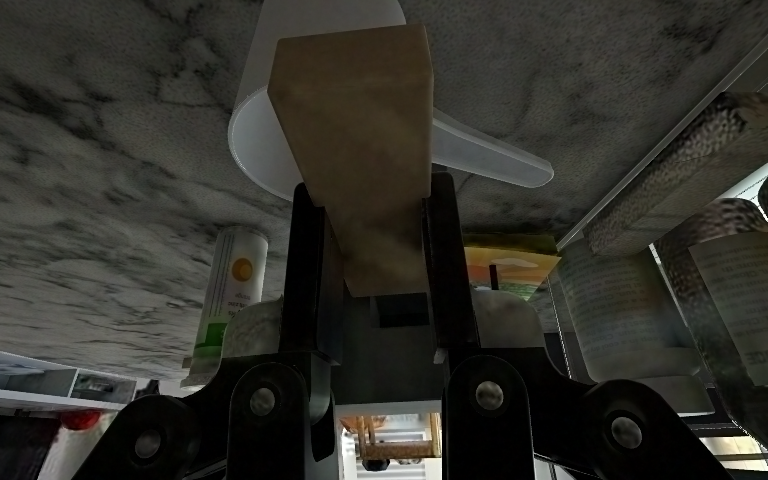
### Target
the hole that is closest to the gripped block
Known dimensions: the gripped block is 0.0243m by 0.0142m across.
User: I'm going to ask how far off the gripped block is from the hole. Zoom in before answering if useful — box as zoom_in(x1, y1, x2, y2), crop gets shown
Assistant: zoom_in(190, 70, 540, 420)
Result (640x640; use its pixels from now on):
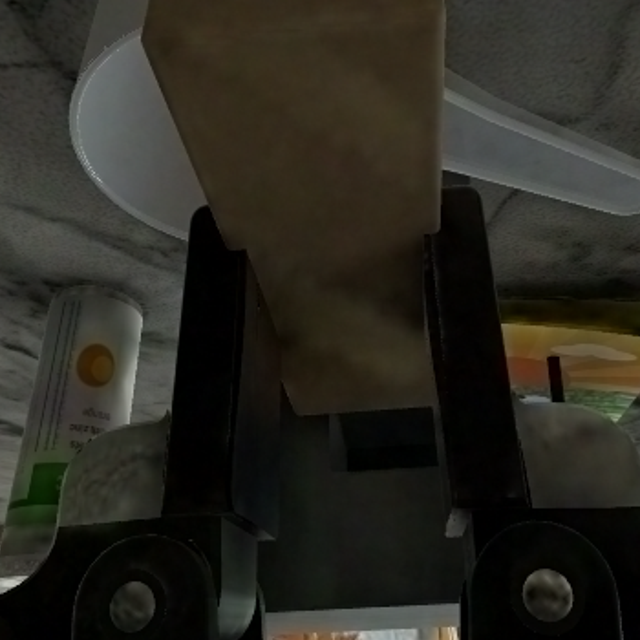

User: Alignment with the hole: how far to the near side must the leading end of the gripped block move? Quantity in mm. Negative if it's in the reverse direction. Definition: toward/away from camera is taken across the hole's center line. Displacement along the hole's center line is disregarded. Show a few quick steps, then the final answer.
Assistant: Leading end at (363, 375), hole at (400, 425)
Gap along the axis ≈ 7.0 mm
Pushed straight in, it lands at (366, 390)
Its miss has a component of 39.5 px to the far side
Scale that way ≈ 5.16 px/mm
Offset = 39.5 / 5.16 = 7.7 mm
=> 7.7

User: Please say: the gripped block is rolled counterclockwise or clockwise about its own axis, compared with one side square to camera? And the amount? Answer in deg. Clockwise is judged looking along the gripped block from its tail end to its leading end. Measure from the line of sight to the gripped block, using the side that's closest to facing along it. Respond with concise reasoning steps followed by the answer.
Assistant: Across its leading end, its midline runs from (295, 380) to (432, 370)
Square to the camera, that would run from (296, 387) to (431, 363)
So it's rolled about 7° clockwise
=> 7° clockwise

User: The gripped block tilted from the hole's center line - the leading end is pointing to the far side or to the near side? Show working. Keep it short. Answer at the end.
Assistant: Leading end at (363, 375)
50 mm back along its center line: (328, 180)
If it were straight, that would be at (332, 200)
The difference has a component of 20.3 px to the far side
At about 6.93 px/mm, that's 20.3 / 6.93 = 2.9 mm
Its tail end leans asin(2.9 / 50) = 3° that way, so its leading end points to the near side
=> near side
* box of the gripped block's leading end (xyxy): [295, 335, 436, 417]
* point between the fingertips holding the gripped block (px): (340, 235)
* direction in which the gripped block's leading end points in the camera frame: [0.09, 0.53, 0.84]
